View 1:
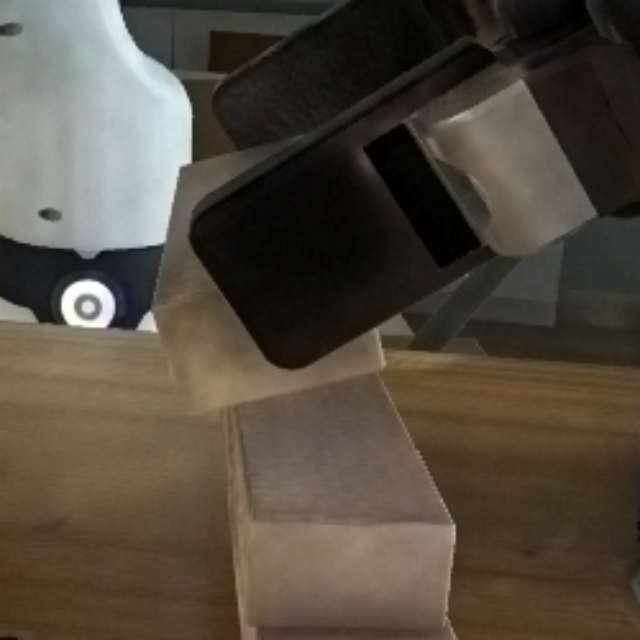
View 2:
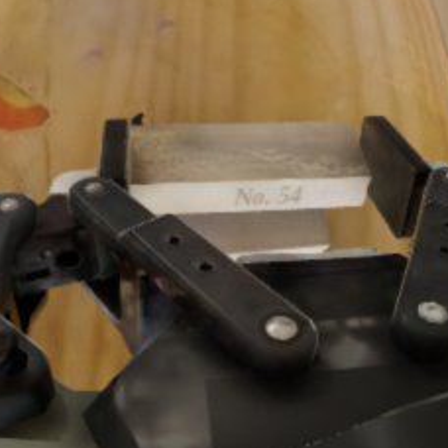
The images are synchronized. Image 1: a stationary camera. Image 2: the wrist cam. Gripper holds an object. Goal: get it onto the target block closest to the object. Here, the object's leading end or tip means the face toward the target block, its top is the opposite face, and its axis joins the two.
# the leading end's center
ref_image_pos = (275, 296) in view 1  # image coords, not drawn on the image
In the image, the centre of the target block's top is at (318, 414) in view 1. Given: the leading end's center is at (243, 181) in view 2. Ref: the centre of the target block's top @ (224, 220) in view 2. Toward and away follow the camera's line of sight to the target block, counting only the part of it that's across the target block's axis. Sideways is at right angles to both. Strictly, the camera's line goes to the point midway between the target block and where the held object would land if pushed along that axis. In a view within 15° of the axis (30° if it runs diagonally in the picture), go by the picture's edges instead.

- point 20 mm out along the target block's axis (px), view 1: (328, 282)
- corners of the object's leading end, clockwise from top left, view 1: (200, 245), (340, 210), (387, 371), (183, 419)
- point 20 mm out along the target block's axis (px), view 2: (237, 198)
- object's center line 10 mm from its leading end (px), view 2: (247, 160)
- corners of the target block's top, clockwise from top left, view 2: (111, 192), (318, 180), (332, 246), (115, 263)
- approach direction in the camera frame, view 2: [-0.09, 0.46, 0.88]
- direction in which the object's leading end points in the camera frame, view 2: [-0.02, 0.70, 0.71]
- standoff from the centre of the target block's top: 17 mm
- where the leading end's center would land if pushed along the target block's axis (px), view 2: (232, 201)
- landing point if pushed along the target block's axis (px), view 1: (269, 404)
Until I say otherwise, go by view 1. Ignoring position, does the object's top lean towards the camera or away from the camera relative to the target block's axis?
towards
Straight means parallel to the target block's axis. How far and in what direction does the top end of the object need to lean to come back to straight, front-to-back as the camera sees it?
5° away from the camera
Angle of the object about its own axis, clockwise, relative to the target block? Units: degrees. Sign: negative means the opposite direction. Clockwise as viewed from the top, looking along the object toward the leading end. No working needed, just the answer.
4
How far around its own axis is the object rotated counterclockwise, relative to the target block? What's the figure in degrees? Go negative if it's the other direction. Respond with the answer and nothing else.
-4
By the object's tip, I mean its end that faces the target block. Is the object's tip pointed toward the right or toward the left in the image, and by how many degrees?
Toward the right, 17°
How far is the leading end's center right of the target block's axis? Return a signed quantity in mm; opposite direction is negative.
-7
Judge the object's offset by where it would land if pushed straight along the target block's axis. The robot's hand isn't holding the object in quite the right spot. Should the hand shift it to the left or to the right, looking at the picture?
It should shift it to the right.
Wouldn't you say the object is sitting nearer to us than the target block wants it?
No
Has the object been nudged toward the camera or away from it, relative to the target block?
Away from it
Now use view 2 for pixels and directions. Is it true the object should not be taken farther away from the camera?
Yes
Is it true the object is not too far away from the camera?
No
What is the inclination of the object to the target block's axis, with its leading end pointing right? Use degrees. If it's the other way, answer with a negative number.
12
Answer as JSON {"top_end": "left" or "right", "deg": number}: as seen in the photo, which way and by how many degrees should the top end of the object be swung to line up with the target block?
{"top_end": "right", "deg": 12}
